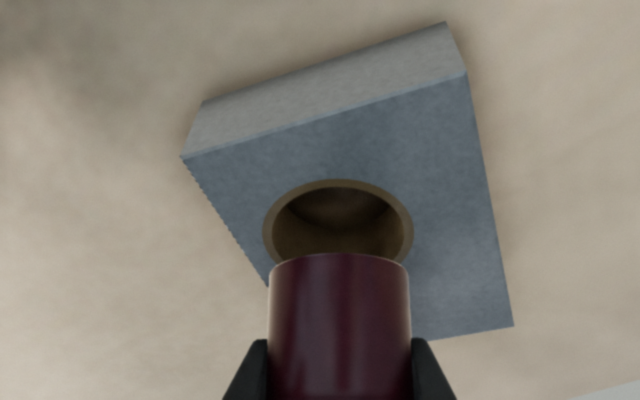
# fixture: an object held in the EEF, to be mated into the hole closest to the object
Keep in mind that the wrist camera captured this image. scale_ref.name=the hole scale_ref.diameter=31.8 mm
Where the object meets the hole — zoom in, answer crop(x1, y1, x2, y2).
crop(190, 80, 510, 400)
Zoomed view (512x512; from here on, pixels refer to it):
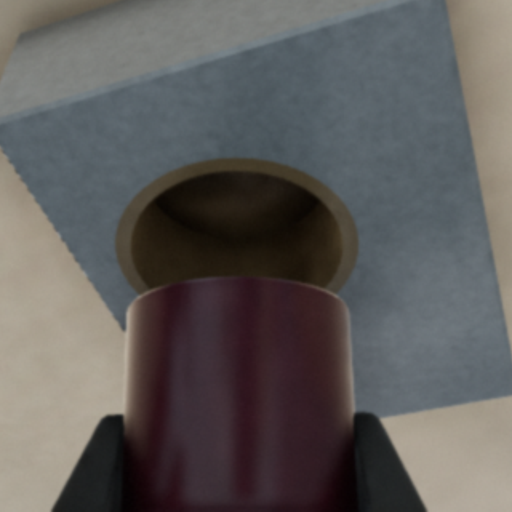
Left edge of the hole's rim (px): (130, 252)
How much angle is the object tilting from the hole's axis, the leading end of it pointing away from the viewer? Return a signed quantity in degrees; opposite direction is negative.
-22
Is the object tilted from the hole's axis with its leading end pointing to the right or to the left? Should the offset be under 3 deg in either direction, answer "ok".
ok
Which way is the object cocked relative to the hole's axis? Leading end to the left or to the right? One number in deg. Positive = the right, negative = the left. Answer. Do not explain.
-1
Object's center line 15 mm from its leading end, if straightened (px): (237, 408)
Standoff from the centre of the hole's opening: 13 mm
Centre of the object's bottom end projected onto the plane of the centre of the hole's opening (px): (237, 249)
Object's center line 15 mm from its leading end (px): (238, 426)
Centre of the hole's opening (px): (236, 252)
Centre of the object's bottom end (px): (237, 314)
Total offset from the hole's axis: 1 mm
